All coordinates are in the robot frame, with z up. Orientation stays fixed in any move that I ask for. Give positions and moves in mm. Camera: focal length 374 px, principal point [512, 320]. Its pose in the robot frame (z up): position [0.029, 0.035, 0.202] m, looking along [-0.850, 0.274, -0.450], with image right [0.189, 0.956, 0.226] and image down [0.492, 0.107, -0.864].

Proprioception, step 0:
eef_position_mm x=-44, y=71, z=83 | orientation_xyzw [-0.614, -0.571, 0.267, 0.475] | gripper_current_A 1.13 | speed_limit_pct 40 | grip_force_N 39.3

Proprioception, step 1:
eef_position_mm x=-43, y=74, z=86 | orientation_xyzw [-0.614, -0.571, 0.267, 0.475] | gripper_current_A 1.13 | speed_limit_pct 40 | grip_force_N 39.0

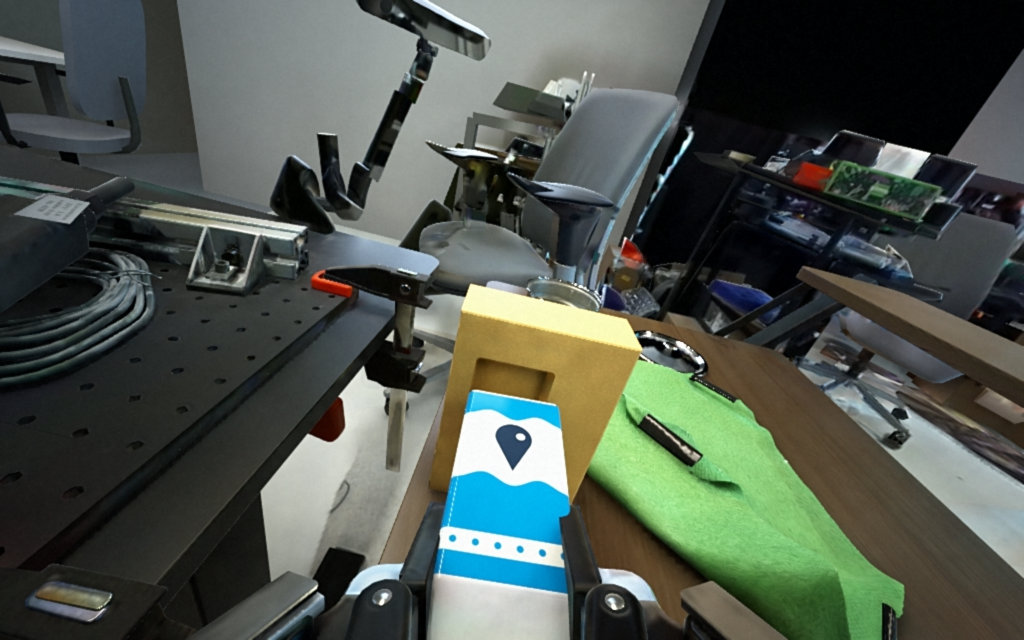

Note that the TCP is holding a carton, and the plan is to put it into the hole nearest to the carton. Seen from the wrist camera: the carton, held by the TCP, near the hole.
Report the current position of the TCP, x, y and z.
x=-43, y=74, z=86
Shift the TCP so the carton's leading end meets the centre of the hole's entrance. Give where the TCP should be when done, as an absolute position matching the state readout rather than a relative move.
x=-67, y=79, z=84
